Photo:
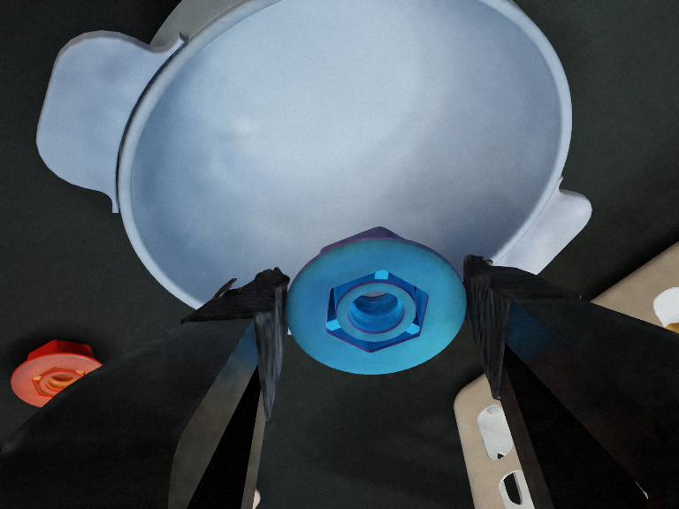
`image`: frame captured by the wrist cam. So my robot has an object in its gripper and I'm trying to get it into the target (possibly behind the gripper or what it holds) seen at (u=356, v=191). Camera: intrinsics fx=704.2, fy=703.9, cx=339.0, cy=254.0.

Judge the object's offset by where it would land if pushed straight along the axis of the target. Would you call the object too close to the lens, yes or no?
Yes
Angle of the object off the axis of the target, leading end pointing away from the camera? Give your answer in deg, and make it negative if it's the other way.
11
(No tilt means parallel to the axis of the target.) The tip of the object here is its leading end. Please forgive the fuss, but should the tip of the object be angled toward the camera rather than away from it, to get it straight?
Yes
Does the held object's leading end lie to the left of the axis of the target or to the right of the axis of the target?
left
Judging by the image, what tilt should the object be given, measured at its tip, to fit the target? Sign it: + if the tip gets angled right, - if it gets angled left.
-8°
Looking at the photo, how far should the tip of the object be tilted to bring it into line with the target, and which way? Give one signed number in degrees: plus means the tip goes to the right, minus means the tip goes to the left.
-8°
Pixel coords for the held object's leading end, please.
(372, 275)
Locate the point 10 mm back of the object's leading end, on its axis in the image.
(375, 306)
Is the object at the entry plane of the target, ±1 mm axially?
no
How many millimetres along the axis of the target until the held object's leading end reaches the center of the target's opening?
37.6 mm
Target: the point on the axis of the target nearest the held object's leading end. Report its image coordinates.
(395, 297)
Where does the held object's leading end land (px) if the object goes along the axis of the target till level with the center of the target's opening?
(335, 168)
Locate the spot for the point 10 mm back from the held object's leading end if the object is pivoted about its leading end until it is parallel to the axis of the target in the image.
(384, 311)
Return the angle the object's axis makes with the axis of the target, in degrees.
14 deg
